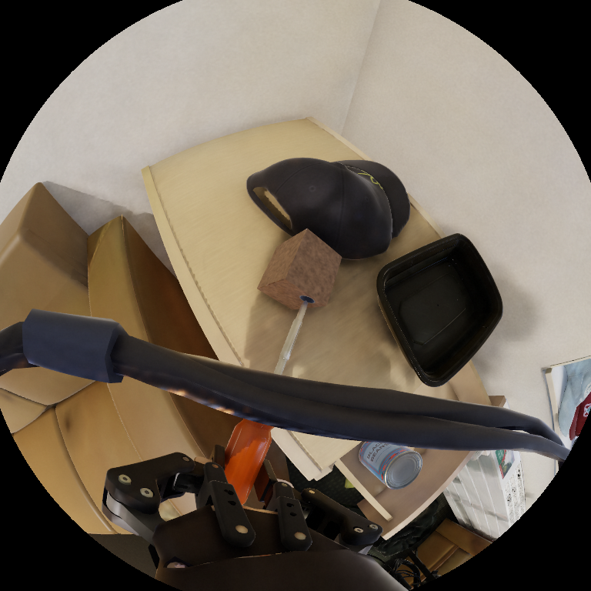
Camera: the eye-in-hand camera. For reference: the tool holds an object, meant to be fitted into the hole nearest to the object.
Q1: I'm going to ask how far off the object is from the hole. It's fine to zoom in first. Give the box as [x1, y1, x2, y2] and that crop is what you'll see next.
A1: [250, 250, 350, 350]
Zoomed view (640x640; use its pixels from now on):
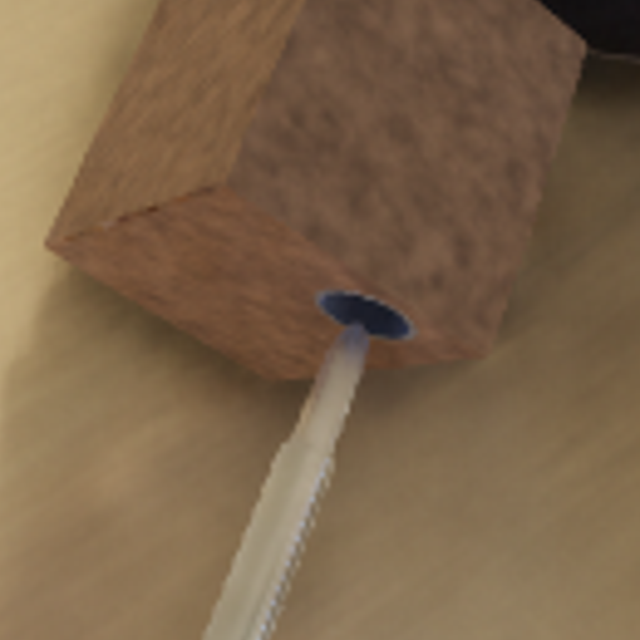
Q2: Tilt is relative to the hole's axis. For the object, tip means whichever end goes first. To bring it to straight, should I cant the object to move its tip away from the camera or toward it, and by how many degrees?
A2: Tip toward the camera, 8°
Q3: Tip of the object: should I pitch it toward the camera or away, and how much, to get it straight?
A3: Toward, 8°
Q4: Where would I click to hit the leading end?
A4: (358, 323)
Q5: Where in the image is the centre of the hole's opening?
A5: (365, 315)
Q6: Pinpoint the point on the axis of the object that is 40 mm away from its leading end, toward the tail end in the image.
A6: (261, 576)
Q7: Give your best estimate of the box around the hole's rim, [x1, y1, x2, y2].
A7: [320, 292, 410, 337]
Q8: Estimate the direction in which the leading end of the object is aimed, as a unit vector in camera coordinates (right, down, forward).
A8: [0.34, -0.81, 0.48]
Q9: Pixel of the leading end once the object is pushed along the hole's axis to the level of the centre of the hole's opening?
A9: (360, 318)
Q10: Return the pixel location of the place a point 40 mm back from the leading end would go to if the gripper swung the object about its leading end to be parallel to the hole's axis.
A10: (260, 585)
